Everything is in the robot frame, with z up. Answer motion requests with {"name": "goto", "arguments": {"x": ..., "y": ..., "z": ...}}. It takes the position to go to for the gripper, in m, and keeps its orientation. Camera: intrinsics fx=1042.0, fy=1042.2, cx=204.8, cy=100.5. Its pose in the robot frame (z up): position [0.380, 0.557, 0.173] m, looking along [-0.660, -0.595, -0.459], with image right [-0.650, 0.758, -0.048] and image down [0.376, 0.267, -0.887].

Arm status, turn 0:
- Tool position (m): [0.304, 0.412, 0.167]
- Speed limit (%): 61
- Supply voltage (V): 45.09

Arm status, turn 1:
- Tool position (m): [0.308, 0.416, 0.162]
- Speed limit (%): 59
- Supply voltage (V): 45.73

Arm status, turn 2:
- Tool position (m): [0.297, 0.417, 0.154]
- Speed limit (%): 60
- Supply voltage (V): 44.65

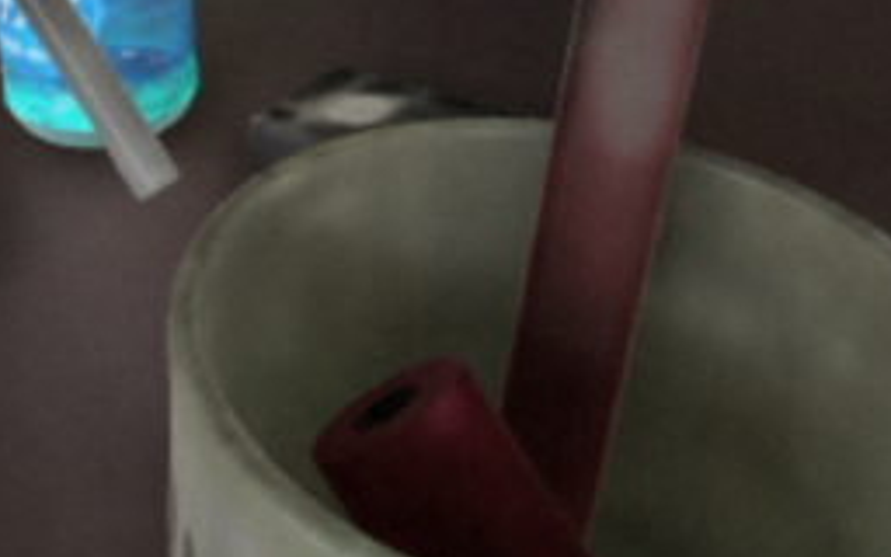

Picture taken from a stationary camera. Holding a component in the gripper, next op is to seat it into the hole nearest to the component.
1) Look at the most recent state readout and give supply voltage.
44.65 V
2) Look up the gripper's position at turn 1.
[0.308, 0.416, 0.162]
